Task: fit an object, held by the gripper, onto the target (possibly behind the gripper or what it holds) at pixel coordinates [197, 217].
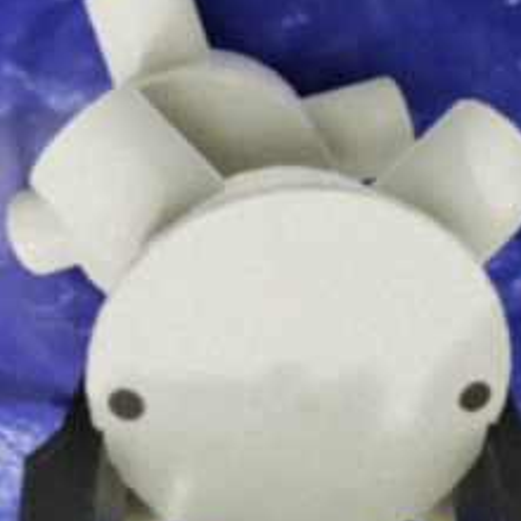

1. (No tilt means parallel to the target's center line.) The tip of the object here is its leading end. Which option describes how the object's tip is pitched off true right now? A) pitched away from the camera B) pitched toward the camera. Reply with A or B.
A
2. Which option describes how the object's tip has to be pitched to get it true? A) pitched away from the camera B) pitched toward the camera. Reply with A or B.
B
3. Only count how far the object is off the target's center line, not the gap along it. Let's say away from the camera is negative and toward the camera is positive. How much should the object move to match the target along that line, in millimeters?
+14.7 mm
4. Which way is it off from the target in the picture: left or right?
Right
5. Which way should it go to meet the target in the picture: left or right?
Left
